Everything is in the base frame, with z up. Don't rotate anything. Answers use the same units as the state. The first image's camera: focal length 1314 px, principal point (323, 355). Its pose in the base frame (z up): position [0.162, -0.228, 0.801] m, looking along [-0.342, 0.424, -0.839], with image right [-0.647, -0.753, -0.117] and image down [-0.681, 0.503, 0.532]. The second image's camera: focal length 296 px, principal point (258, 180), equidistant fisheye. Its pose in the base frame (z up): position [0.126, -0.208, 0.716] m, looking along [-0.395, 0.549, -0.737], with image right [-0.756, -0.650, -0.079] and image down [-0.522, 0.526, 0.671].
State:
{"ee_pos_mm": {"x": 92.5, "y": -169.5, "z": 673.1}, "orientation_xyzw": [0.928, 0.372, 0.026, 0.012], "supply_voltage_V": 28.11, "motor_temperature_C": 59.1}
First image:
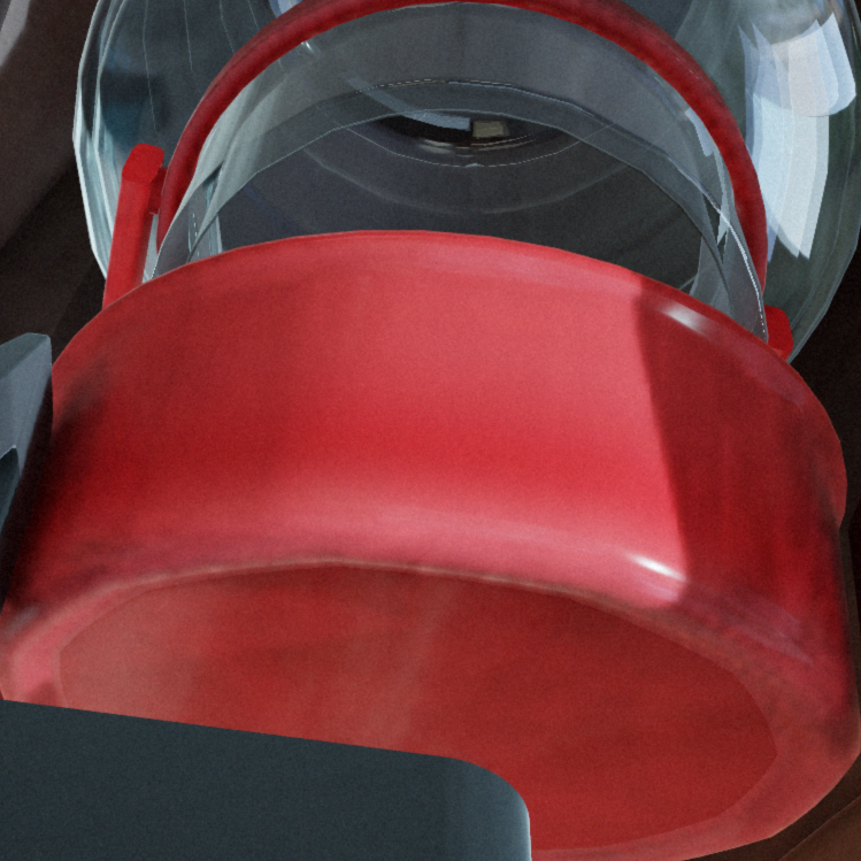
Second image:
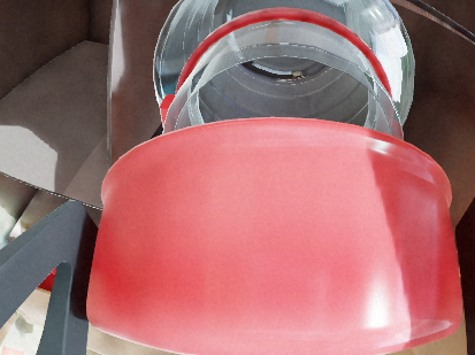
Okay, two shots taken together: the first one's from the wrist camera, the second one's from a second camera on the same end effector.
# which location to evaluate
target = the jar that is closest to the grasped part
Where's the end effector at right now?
{"x": 92.5, "y": -169.5, "z": 673.1}
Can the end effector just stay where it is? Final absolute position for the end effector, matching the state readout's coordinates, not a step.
{"x": 92.5, "y": -169.5, "z": 673.1}
